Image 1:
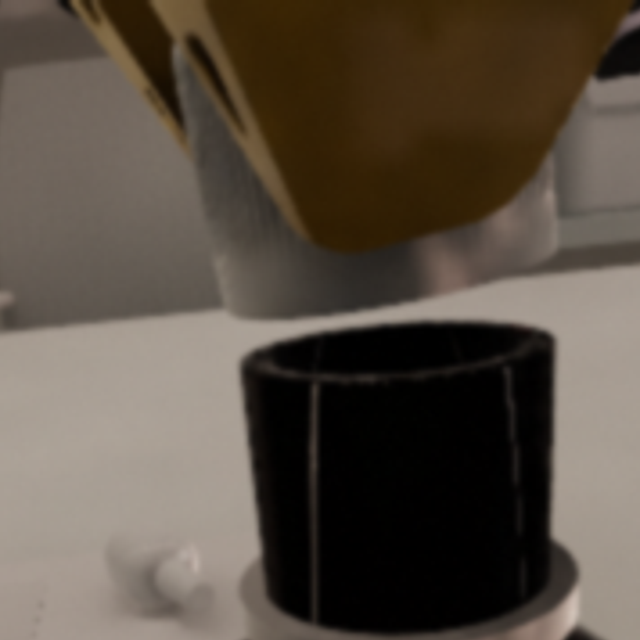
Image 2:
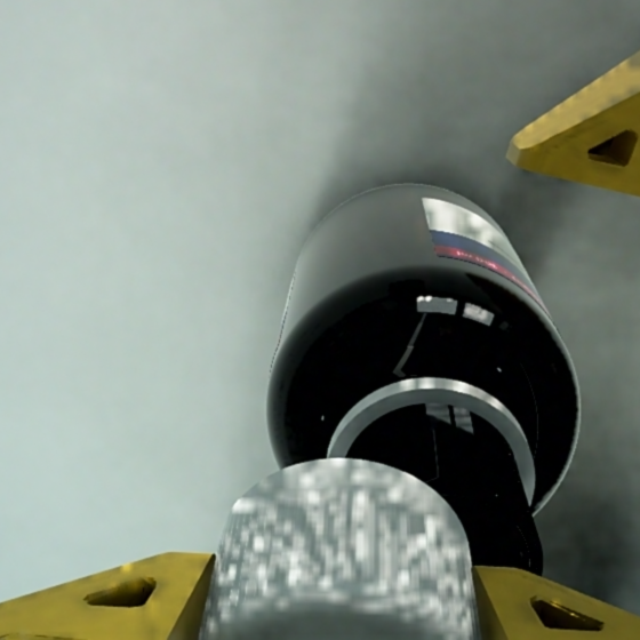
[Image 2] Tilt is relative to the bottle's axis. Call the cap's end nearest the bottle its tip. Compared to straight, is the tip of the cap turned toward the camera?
Yes

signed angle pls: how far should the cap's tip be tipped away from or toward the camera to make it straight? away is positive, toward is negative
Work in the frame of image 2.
+6°

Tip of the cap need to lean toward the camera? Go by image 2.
No

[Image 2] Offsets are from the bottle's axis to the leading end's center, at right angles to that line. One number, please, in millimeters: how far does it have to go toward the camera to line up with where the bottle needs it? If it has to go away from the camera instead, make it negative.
-3.8 mm

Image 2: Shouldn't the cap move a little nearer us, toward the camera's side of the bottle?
No

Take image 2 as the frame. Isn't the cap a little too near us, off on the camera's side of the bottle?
Yes

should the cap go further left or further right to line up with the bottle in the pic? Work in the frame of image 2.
further right

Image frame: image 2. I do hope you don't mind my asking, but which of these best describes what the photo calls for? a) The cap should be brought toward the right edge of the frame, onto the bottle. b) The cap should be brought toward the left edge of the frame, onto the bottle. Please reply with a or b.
a

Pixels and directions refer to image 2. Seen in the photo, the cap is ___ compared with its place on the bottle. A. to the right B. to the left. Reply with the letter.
B
